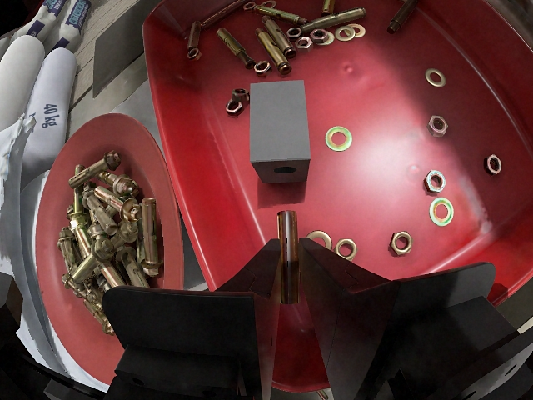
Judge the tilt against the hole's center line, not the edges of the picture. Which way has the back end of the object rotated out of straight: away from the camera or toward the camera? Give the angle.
Toward the camera, 7°
